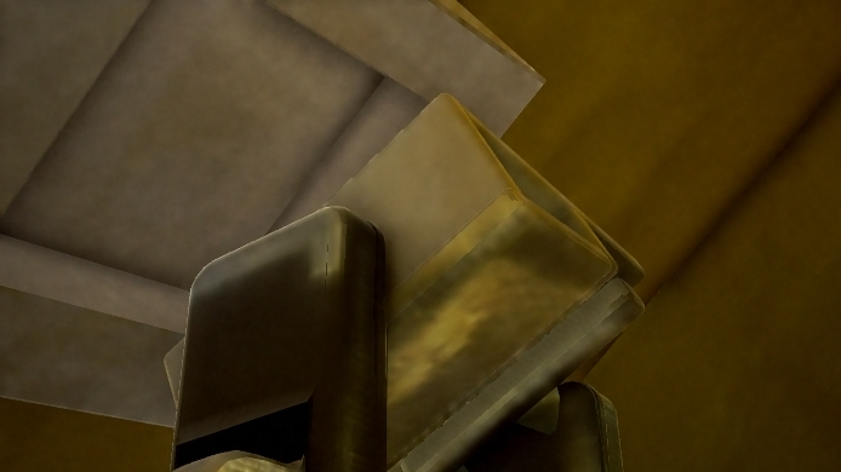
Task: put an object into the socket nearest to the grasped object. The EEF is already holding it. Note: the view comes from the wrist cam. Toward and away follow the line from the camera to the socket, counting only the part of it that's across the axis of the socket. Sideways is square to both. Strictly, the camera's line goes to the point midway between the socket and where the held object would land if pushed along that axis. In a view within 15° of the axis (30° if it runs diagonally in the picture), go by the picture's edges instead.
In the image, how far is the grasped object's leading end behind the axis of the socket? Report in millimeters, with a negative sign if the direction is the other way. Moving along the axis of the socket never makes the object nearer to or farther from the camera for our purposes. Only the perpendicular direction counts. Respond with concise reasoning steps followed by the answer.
Leading end at (416, 303), socket at (220, 183)
Gap along the axis ≈ 24.3 mm
Pushed straight in, it lands at (325, 188)
Its miss has a component of 65.1 px away from the viewer
Scale that way ≈ 5.74 px/mm
Offset = 65.1 / 5.74 = 11.3 mm
Answer: +11.3
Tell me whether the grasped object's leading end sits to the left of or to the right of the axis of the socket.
Right
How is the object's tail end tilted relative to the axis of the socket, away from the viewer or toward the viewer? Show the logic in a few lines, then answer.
Leading end at (416, 303)
10 mm back along its center line: (446, 361)
If it were straight, that would be at (459, 358)
The difference has a component of 4.1 px toward the viewer
At about 4.9 px/mm, that's 4.1 / 4.9 = 0.8 mm
Its tail end leans asin(0.8 / 10) = 5° that way, so its leading end points away from the viewer
Answer: Toward
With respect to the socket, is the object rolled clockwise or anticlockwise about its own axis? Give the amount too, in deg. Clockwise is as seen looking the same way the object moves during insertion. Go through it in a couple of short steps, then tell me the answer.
Across its leading end, its midline runs from (290, 416) to (550, 182)
Matched to the socket, that would run from (303, 421) to (539, 173)
So it's rolled about 6° clockwise
Answer: Clockwise, 6°
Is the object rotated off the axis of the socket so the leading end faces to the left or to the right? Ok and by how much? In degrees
Right, 8°
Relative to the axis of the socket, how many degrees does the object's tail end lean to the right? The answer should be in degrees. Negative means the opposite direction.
-8
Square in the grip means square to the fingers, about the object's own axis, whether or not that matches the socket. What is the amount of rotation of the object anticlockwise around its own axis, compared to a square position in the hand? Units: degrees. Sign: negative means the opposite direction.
+1
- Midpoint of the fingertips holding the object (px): (425, 316)
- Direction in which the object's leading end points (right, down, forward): [-0.38, -0.63, 0.67]
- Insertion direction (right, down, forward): [-0.52, -0.60, 0.60]
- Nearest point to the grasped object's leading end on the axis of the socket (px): (305, 307)
